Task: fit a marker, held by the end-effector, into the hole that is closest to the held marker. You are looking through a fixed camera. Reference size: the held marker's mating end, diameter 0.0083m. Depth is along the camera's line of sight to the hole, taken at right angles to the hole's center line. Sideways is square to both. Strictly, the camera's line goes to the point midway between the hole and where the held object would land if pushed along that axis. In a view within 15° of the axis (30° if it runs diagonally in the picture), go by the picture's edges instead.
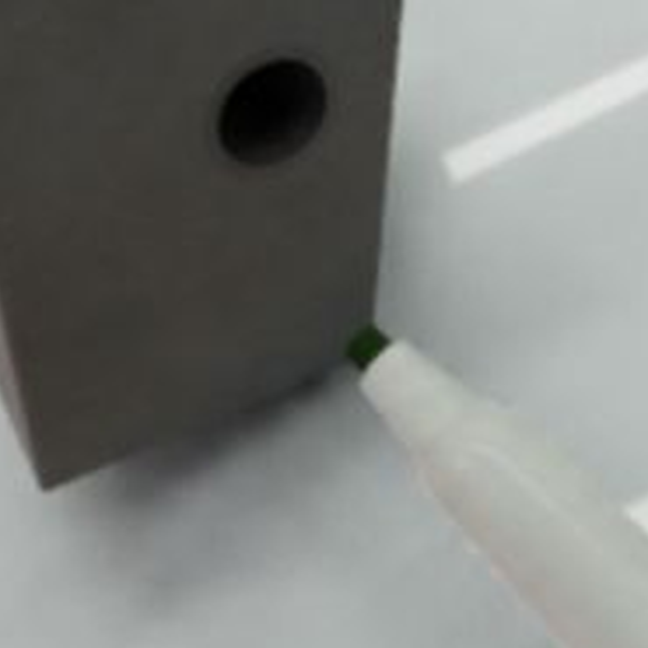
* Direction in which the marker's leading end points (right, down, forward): [-0.68, -0.57, 0.46]
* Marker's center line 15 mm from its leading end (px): (518, 500)
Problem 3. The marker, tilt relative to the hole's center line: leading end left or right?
Left
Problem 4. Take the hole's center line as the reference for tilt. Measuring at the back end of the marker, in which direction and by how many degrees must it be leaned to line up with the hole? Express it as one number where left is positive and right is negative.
+3°
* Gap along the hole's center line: 25.9 mm
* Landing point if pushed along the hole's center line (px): (202, 154)
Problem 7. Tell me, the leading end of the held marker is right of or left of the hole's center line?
Left
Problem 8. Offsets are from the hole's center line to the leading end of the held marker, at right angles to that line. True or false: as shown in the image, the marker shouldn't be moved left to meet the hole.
True
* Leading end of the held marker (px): (361, 342)
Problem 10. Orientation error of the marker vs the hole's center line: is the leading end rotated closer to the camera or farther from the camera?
Closer
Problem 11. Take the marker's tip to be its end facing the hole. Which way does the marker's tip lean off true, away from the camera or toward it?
Toward
